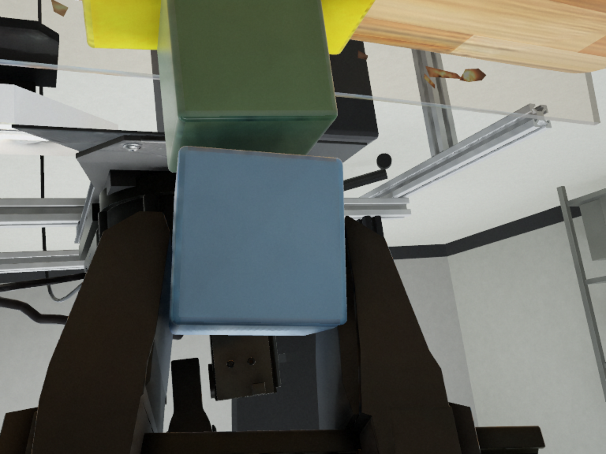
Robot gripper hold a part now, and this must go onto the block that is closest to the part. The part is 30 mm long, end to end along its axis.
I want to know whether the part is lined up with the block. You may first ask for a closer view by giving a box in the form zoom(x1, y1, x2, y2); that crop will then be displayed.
zoom(60, 110, 390, 440)
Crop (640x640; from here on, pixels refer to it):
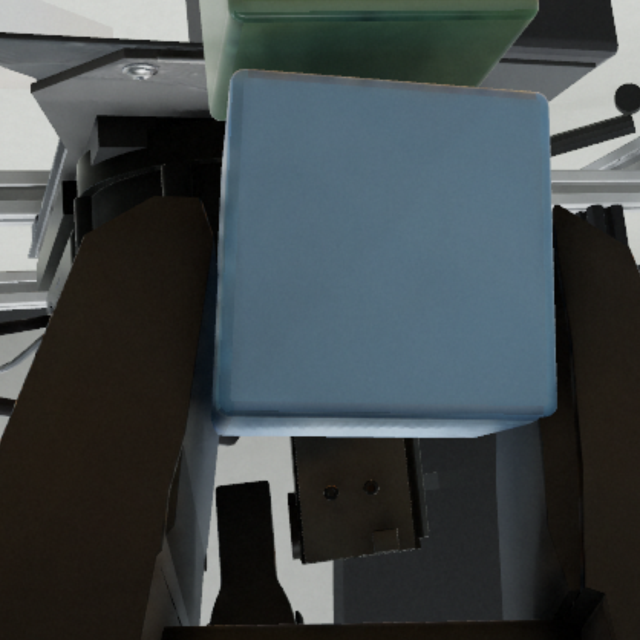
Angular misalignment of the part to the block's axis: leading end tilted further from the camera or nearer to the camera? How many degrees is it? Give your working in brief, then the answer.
If it were straight, the part would be seen about 73° from end-on
It's seen about 71° from end-on
Its rear end leans 73 - 71 = 2° nearer to the camera, so its leading end points further from the camera
Final answer: further, 2°
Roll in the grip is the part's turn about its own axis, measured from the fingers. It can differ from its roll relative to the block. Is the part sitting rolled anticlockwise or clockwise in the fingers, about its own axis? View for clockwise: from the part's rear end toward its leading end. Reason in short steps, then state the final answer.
Across its leading end, its midline runs from x=225, y=117 to x=511, y=137
Square in the fingers, that would run from x=225, y=122 to x=514, y=132
So it's rolled about 6° clockwise
Final answer: clockwise
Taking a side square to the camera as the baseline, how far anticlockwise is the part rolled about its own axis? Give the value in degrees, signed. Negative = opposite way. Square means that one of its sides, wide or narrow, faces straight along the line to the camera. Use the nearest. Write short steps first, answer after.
Across its leading end, its midline runs from x=225, y=117 to x=511, y=137
Square to the camera, that would run from x=226, y=123 to x=515, y=131
So it's rolled about 8° clockwise
Final answer: -8
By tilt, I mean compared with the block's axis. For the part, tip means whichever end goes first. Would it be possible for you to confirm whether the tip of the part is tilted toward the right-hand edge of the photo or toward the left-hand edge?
It is tilted toward the right-hand edge.
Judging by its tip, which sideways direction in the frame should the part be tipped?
Left
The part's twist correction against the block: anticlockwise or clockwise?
The twist correction is clockwise.
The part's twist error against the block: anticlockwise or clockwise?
The twist error is anticlockwise.
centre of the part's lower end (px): x=372, y=127
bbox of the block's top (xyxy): [208, 13, 546, 124]
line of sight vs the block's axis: 70°
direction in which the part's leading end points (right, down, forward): [0.00, -0.97, 0.24]
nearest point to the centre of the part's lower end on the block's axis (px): x=370, y=127
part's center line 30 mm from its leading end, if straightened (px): x=407, y=426
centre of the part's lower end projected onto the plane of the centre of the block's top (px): x=366, y=73
